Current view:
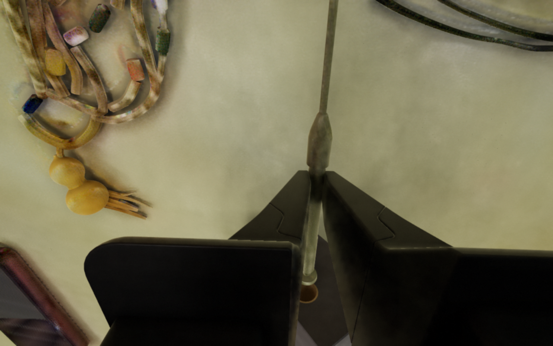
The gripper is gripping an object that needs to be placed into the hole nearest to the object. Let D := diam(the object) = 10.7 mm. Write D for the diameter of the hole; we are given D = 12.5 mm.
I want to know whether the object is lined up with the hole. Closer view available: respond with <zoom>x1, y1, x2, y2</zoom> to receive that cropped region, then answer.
<zoom>250, 226, 370, 346</zoom>
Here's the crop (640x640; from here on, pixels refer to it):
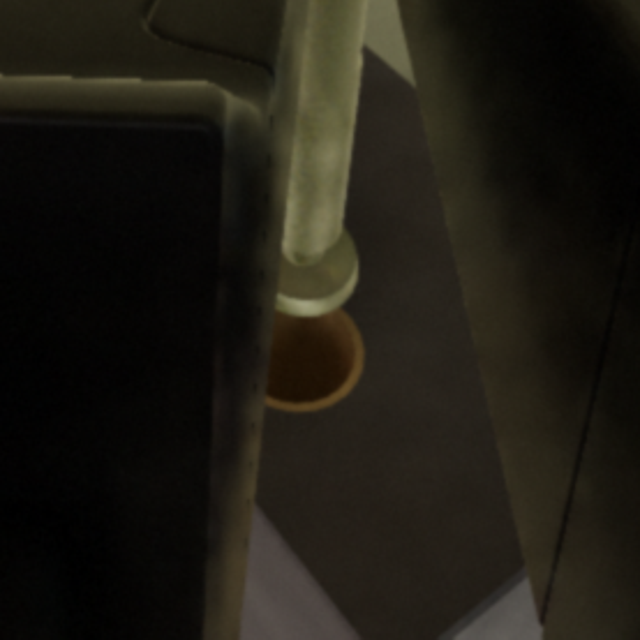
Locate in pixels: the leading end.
(300, 277)
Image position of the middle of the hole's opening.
(292, 346)
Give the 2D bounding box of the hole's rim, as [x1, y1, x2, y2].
[230, 294, 355, 403]
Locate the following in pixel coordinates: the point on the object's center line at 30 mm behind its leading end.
(321, 63)
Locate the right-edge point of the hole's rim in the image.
(355, 356)
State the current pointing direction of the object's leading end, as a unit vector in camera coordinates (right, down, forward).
[0.00, 0.82, 0.57]
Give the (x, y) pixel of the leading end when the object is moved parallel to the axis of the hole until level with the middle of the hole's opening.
(292, 360)
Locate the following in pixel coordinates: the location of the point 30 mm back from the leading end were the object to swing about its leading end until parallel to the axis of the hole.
(320, 42)
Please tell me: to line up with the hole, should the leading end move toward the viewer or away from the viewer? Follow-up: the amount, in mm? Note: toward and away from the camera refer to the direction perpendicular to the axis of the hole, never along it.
Away, 1.5 mm
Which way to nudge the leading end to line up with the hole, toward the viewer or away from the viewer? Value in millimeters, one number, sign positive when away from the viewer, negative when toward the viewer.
1.5
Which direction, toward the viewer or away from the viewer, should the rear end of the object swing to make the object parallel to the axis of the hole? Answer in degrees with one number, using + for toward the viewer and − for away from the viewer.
-4.7
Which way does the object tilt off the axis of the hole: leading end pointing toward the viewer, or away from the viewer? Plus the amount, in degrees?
Away, 4.7 degrees
